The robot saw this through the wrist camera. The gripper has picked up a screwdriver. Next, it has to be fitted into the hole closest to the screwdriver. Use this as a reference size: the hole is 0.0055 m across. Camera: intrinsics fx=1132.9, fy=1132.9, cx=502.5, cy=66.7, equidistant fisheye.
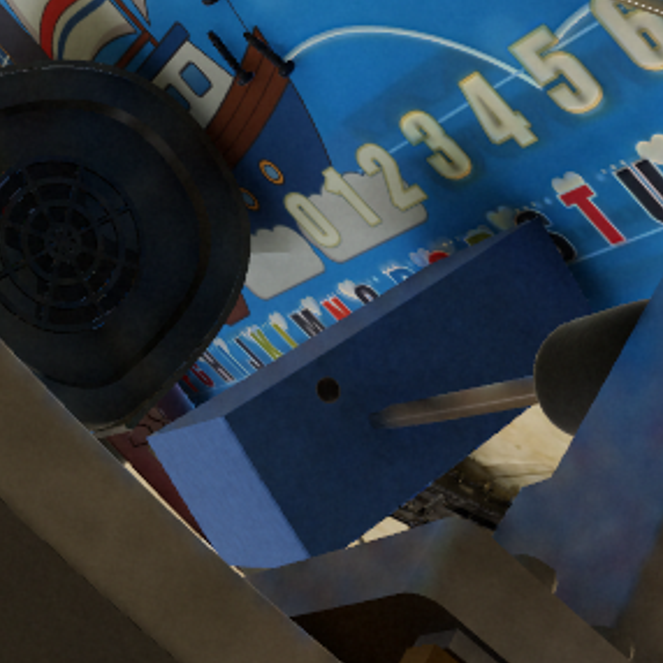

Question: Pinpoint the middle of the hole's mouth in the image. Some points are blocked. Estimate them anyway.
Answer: (328, 389)
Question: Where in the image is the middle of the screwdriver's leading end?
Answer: (370, 420)
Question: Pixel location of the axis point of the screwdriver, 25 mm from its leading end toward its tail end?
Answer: (427, 410)
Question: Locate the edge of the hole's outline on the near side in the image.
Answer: (317, 392)
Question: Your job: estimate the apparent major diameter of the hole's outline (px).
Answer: 25
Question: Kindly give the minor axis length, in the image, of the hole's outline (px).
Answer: 22
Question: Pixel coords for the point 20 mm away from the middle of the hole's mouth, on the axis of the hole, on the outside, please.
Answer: (369, 377)
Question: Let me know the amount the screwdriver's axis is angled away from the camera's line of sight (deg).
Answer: 25.7
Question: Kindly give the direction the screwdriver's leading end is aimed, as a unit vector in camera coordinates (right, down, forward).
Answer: [-0.53, 0.34, 0.78]
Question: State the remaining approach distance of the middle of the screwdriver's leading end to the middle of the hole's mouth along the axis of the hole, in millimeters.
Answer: 16.3 mm
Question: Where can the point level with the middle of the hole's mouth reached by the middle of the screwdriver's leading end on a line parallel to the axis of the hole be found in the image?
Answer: (336, 428)
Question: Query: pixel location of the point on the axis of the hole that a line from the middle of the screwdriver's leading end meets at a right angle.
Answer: (361, 380)
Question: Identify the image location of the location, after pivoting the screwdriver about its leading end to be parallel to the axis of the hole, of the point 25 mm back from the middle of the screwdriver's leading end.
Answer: (431, 406)
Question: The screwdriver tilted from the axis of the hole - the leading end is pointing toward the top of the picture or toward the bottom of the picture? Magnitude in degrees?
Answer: 1.3 degrees up
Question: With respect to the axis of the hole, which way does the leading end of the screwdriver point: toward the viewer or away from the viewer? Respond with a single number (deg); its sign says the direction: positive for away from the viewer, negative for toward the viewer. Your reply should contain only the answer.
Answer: 2.4
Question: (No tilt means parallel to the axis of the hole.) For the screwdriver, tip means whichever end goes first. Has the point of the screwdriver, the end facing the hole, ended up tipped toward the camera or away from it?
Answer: Away from it
